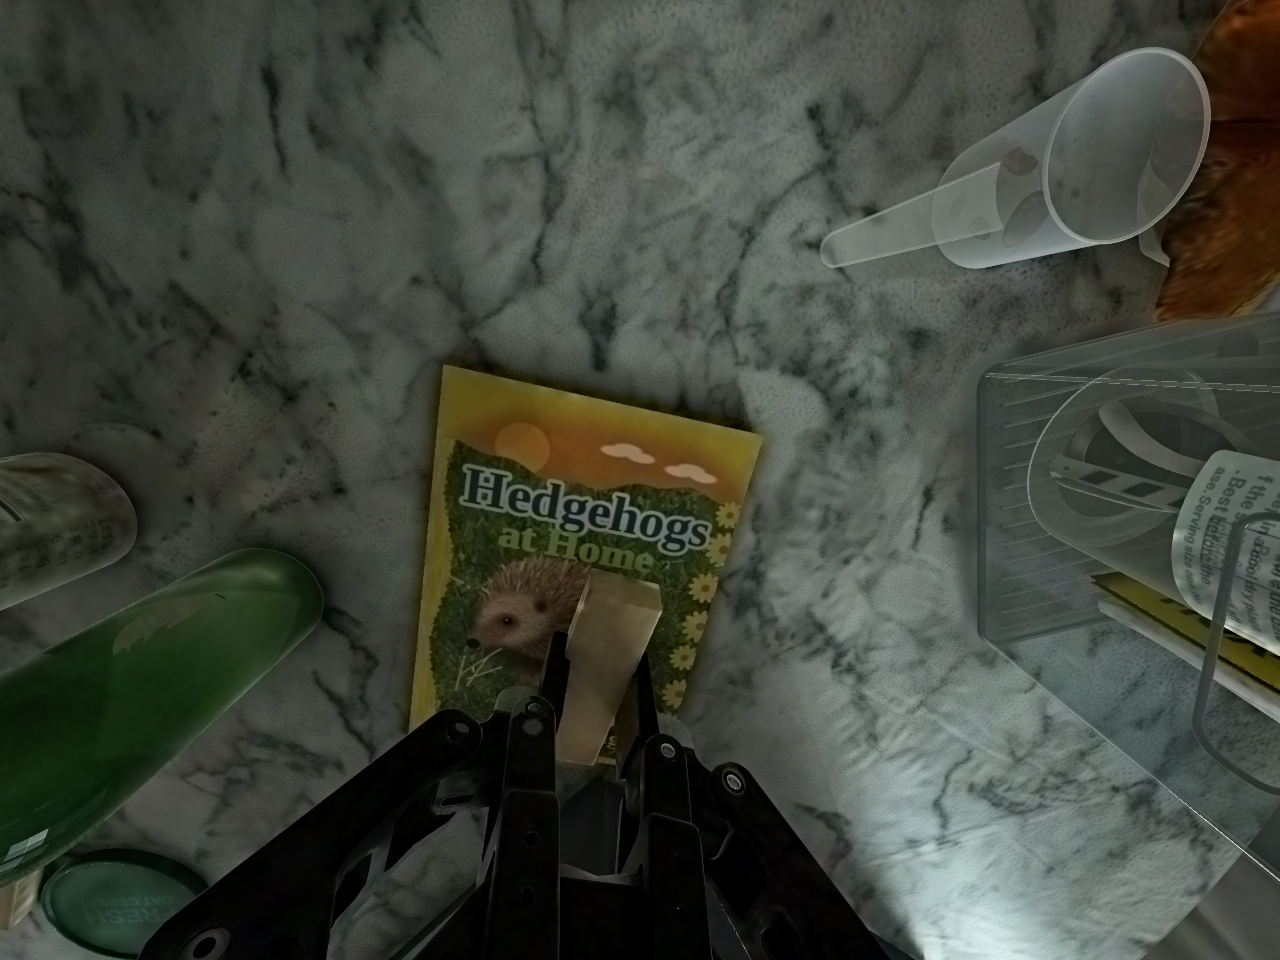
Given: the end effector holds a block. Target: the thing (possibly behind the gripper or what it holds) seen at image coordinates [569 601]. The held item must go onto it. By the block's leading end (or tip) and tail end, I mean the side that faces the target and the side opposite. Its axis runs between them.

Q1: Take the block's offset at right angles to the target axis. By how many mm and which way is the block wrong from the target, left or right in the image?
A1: 12.8 mm right
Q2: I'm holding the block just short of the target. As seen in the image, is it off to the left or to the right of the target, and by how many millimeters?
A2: To the right, 12.8 mm
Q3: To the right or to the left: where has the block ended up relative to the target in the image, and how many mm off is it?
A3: To the right, 12.8 mm
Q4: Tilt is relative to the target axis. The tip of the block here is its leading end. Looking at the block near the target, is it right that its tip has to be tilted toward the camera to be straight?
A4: No
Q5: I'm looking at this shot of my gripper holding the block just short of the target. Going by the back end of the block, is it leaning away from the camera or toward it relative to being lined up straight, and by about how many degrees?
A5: Away from the camera, 4.0°
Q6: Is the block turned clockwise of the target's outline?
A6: Yes.
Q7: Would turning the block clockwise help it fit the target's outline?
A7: No.
